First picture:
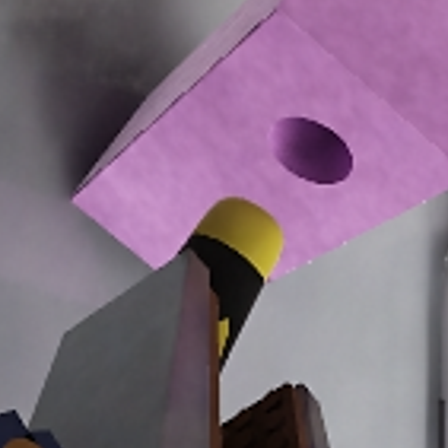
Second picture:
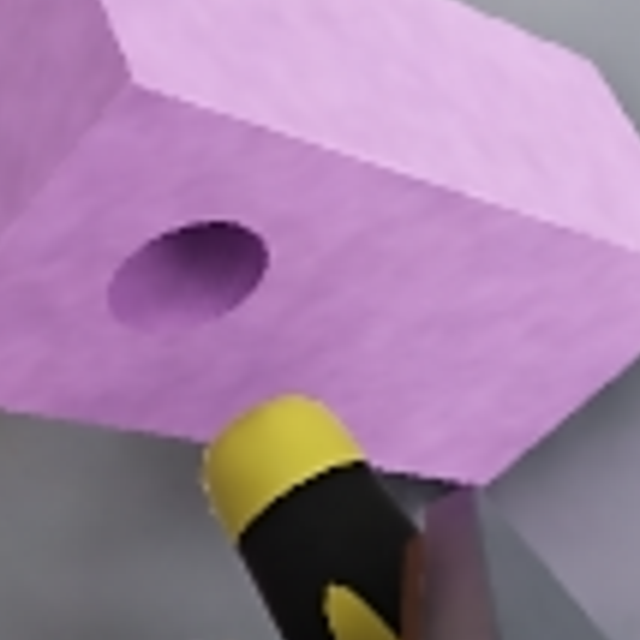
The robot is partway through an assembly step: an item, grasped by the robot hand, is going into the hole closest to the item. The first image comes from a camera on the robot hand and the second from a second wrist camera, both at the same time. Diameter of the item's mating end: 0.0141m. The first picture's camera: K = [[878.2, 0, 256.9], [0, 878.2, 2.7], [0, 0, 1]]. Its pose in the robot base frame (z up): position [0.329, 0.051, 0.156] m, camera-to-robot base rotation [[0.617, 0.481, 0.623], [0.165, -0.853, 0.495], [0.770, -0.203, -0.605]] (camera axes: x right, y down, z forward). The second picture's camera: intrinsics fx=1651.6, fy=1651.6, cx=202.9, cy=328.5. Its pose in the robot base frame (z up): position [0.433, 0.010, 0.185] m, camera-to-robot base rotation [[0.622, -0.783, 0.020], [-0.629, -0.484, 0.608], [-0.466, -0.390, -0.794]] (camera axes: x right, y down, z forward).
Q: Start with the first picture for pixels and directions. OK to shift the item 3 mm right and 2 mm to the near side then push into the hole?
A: No. Swing the item's rear end 3° right and 14° to the near side, pivoting on its leading end. Then make that move, and push it straight in.
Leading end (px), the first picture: [256, 211]
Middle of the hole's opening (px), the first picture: [309, 151]
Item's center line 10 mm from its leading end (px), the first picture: [224, 264]
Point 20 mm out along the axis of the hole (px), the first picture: [261, 242]
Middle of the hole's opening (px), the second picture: [188, 279]
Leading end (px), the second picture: [249, 422]
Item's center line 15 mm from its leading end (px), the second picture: [339, 563]
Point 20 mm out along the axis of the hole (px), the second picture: [260, 458]
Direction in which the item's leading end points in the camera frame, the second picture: [-0.49, -0.77, 0.40]
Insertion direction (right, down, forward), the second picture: [-0.31, -0.77, 0.56]
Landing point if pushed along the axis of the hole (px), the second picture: [199, 299]
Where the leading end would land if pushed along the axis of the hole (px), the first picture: [290, 150]

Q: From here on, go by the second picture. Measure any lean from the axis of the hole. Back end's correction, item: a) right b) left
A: b

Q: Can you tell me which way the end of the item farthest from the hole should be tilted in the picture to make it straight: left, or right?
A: Left
